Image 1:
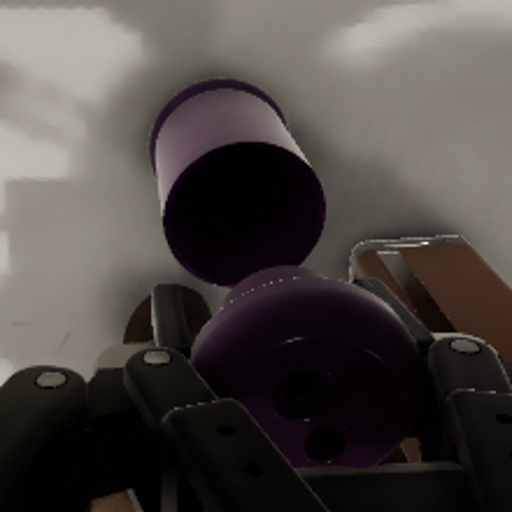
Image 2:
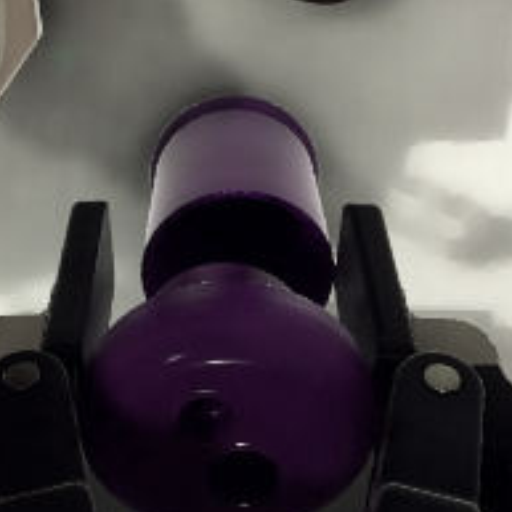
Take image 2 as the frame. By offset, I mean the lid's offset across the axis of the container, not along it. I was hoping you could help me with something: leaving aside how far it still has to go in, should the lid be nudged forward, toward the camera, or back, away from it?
back
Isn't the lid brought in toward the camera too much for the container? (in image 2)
Yes
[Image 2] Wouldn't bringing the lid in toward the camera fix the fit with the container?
No
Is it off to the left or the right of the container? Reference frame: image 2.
left
